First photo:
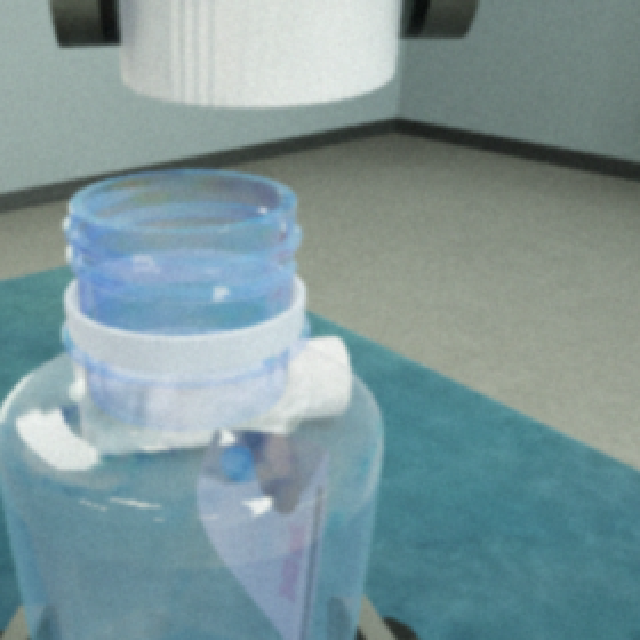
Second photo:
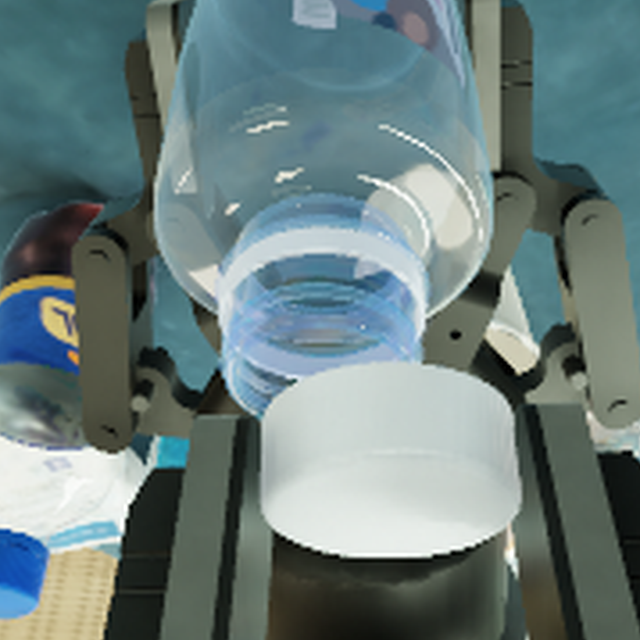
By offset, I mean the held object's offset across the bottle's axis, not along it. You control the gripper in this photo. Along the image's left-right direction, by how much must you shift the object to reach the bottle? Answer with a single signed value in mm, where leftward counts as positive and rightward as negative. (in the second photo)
+8.7 mm
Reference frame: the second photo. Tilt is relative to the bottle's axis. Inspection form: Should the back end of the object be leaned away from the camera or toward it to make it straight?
The back end should be leaned 5° toward the camera.
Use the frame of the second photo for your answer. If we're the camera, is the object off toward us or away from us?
toward us
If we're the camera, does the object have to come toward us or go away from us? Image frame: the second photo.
away from us
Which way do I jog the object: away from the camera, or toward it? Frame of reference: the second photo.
away
